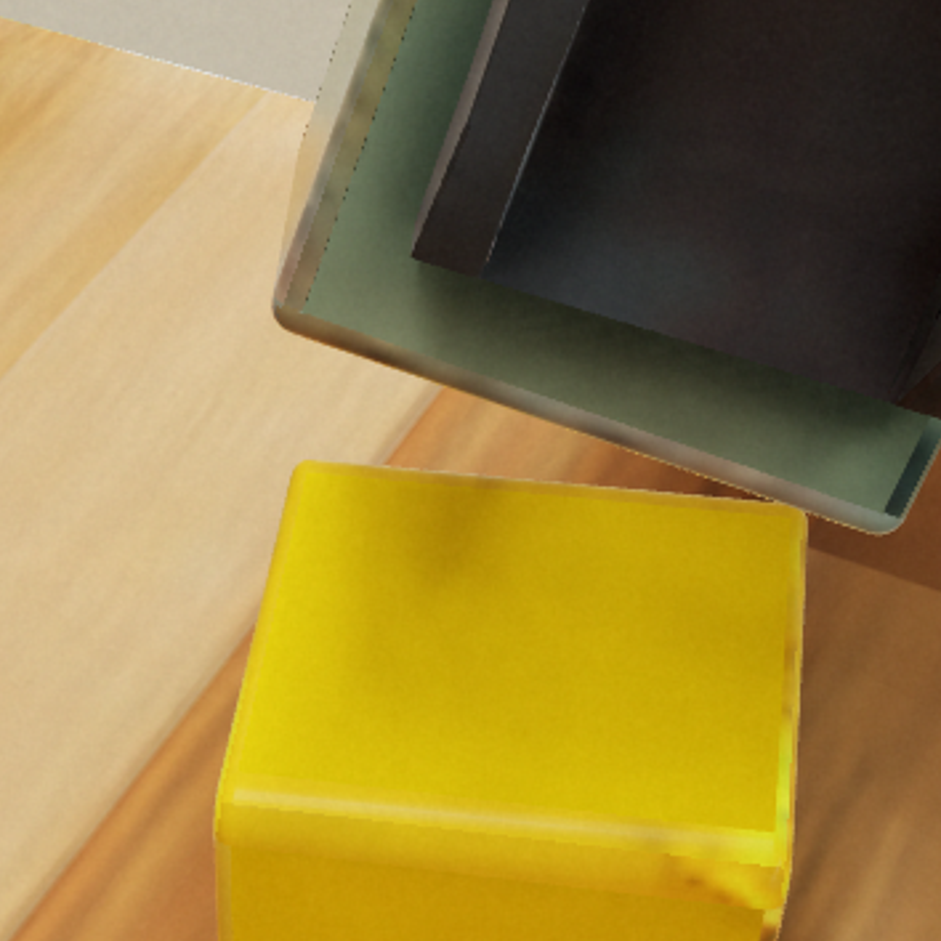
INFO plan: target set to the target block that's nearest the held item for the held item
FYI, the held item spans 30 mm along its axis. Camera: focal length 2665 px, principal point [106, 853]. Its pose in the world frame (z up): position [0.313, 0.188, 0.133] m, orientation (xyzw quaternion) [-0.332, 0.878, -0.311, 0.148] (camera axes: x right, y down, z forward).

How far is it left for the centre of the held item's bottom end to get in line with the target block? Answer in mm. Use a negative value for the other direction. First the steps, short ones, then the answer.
Leading end at [563, 346], target block at [524, 640]
Gap along the axis ≈ 19.9 mm
Pushed straight on, it lands at [535, 637]
Its miss has a component of 10.2 px right
Scale that way ≈ 18.74 px/mm
Offset = 10.2 / 18.74 = 0.5 mm
=> 0.5
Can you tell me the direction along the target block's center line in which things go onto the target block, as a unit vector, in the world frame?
[0.00, 0.00, -1.00]
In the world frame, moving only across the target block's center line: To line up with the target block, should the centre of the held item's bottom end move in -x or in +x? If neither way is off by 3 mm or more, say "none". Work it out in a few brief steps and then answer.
Move right ≈ -0.5 mm, along [-0.84, -0.54, 0.00]
Move away from the camera ≈ -0.3 mm, along [0.54, -0.84, 0.00]
x: -0.5 × -0.84 + -0.3 × 0.54 = 0.3 mm
=> none
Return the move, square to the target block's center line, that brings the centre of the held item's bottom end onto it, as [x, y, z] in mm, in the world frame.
[0.3, 0.5, 0.0]
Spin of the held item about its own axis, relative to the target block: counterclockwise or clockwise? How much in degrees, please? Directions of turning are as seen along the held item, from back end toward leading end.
Counterclockwise, 3°
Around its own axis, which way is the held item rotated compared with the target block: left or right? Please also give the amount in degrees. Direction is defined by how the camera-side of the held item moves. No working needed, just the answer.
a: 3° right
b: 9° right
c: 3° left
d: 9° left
a
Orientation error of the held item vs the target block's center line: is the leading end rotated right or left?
Left
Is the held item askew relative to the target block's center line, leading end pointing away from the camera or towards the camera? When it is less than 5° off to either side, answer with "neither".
Towards
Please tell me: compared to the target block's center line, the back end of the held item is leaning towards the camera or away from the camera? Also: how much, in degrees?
Away, 24°
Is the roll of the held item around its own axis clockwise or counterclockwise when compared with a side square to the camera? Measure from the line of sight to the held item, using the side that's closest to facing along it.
Counterclockwise
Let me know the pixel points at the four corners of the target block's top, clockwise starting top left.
[292, 443], [814, 491], [796, 870], [208, 802]
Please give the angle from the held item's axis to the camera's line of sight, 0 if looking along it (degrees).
76°
